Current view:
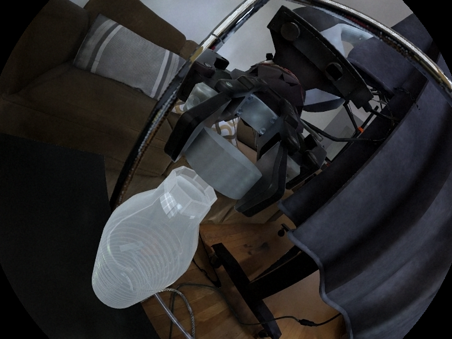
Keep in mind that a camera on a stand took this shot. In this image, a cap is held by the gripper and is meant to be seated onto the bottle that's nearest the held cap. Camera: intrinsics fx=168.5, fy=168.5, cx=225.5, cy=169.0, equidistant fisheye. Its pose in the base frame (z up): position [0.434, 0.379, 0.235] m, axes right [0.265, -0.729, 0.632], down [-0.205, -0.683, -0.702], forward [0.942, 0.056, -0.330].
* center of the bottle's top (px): [195, 184]
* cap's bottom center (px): [214, 172]
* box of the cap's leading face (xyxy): [185, 149, 242, 199]
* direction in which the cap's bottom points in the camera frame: [-0.64, 0.74, 0.23]
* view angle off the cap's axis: 73°
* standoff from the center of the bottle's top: 11.9 mm
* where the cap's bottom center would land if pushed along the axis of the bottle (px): [198, 191]
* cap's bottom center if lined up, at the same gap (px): [211, 166]
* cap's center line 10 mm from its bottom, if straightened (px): [230, 155]
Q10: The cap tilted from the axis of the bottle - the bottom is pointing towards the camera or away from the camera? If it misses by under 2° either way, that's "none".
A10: towards
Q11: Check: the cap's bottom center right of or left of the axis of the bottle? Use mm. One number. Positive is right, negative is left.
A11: +2.9
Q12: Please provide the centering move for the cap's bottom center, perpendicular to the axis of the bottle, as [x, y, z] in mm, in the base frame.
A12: [2.7, 3.2, 0.0]
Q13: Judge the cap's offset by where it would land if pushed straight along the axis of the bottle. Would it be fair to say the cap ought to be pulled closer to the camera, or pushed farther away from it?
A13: pushed
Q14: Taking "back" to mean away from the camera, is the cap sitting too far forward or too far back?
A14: too far forward
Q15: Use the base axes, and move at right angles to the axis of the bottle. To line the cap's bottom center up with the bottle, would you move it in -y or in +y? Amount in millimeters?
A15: +y, 3.2 mm
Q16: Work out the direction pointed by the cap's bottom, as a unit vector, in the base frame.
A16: [-0.10, -0.03, -0.99]
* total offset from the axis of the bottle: 4.2 mm
